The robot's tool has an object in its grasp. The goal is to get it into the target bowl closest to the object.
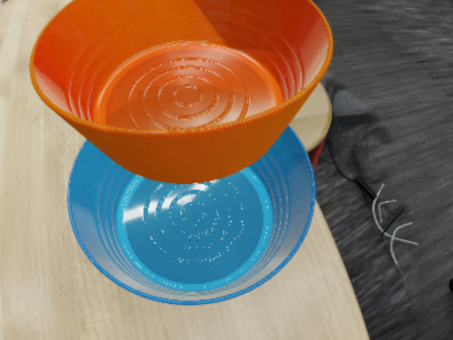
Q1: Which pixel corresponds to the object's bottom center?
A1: [187, 100]

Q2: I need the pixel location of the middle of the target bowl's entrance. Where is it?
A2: [189, 173]

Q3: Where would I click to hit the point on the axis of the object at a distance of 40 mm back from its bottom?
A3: [178, 33]

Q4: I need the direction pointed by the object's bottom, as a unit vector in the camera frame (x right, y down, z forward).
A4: [0.17, 0.46, 0.87]

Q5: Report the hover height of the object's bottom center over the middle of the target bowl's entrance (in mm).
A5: 13.0 mm

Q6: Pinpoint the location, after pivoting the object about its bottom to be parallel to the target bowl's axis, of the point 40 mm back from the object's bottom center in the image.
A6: [179, 32]

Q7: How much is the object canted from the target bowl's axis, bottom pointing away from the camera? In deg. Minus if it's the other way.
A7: 1

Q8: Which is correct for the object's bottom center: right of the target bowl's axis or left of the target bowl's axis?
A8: Right

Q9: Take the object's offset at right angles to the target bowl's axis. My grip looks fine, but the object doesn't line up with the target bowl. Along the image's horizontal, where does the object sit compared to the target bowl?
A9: To the right of it.

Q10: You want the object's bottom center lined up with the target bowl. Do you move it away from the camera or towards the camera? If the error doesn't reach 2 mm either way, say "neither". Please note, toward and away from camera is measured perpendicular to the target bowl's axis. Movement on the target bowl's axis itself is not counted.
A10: Towards

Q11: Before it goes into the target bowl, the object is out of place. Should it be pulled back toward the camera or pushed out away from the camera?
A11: Pulled back

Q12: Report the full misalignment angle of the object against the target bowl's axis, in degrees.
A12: 1 degree
